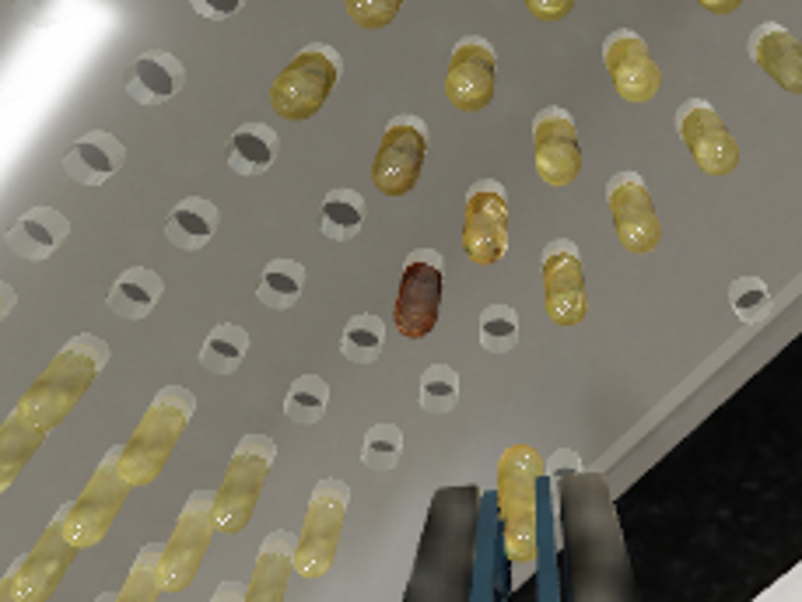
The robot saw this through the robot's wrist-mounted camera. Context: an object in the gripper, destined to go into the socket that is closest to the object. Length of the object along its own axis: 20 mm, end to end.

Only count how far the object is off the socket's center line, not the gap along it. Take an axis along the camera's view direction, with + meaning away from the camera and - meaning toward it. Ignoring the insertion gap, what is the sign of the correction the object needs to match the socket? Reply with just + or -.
-
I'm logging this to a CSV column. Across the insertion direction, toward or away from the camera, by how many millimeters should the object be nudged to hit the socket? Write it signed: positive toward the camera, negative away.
3
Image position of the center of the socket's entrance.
[498, 336]
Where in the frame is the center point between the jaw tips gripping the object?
[526, 550]
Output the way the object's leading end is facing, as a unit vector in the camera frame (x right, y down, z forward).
[-0.13, -0.46, 0.88]
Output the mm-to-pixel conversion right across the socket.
6.2
